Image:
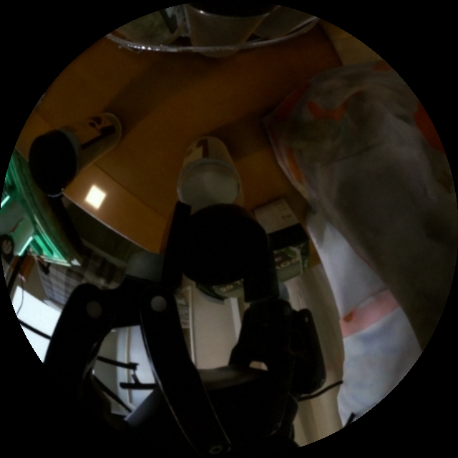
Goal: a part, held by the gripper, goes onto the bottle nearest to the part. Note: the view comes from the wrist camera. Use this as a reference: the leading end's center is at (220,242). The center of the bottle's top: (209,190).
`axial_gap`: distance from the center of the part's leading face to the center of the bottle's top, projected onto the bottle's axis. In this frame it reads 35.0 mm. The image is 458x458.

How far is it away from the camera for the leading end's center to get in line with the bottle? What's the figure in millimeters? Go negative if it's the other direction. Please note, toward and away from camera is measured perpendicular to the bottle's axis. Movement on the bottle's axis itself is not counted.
-10
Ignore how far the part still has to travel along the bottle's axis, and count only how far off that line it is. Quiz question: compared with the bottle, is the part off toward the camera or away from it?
Away from it
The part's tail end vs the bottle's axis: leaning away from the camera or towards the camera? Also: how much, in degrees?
Towards, 9 degrees
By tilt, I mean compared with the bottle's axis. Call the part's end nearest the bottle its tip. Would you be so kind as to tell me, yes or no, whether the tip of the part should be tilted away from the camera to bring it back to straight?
No
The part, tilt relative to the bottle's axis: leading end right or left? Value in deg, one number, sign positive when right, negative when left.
-7
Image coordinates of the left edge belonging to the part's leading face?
(178,250)
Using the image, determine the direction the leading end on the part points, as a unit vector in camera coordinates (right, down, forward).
[-0.25, -0.56, 0.79]
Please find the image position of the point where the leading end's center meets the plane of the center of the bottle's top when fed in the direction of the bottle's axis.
(215,203)
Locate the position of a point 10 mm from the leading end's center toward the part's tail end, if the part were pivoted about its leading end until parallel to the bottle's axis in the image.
(222,257)
